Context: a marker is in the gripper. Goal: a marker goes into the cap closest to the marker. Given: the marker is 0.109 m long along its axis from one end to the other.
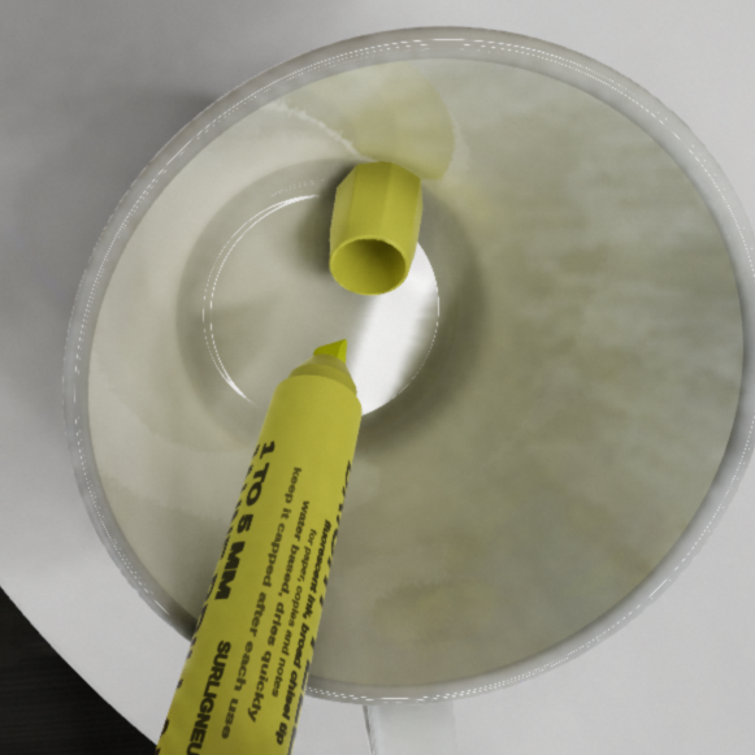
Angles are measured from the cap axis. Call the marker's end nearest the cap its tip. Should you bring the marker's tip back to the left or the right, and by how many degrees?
The left, 3°
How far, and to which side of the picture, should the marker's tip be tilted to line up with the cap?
3° to the left
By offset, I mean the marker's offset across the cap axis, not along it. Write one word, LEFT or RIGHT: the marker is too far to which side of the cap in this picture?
LEFT
